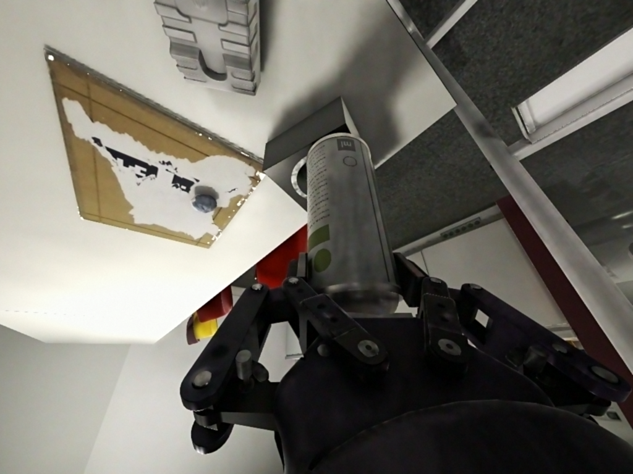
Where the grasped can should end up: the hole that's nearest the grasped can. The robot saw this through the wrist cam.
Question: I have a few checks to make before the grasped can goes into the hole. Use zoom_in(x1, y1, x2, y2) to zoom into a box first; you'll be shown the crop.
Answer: zoom_in(130, 0, 520, 390)
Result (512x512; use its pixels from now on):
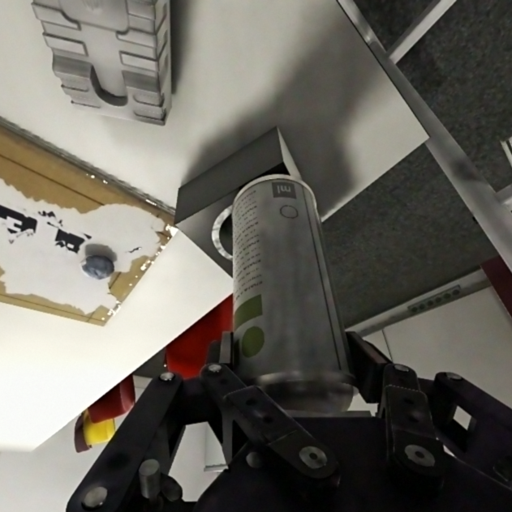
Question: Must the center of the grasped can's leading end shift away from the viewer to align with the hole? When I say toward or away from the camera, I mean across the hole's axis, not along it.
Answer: Yes
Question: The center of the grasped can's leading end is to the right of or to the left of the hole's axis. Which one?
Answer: Right
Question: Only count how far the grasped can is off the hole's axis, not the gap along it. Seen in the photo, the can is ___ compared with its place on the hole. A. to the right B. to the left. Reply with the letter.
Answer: A
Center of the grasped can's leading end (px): x=273, y=212
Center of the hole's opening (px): x=257, y=236
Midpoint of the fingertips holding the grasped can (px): x=286, y=343
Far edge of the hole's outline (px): x=261, y=261
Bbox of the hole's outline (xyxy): [219, 204, 296, 261]
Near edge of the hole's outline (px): x=253, y=204
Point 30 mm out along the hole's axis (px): x=259, y=261
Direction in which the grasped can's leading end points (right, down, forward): [-0.03, -0.86, 0.51]
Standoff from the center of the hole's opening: 9.1 mm
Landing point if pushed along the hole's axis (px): x=272, y=205
